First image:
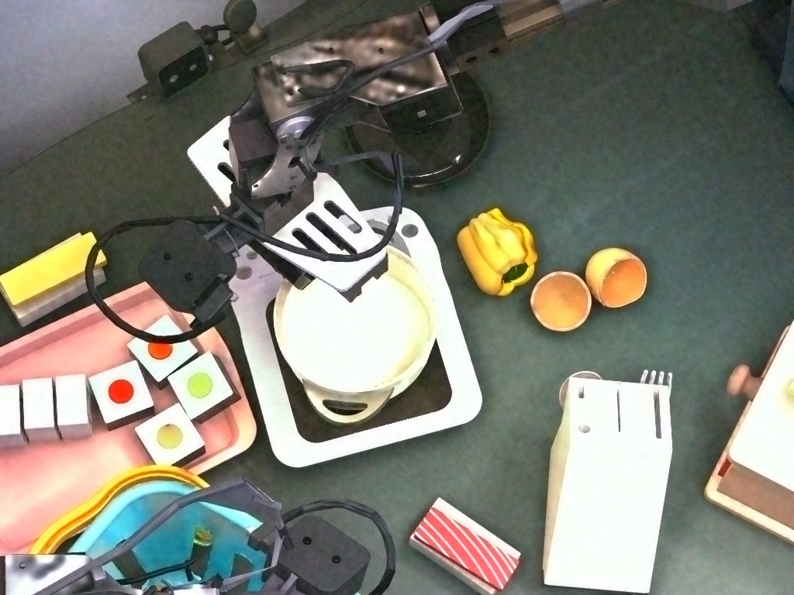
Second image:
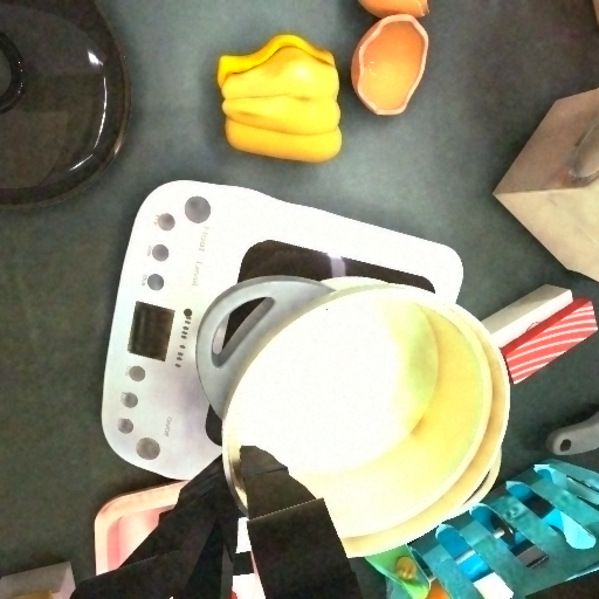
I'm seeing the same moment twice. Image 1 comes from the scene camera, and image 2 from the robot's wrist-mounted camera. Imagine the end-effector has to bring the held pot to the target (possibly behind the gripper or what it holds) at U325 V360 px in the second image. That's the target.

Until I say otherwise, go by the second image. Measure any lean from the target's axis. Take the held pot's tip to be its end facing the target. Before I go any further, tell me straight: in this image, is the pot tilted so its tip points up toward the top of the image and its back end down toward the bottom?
Yes
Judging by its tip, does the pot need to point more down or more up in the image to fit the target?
down
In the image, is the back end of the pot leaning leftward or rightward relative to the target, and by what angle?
Leftward, 4°
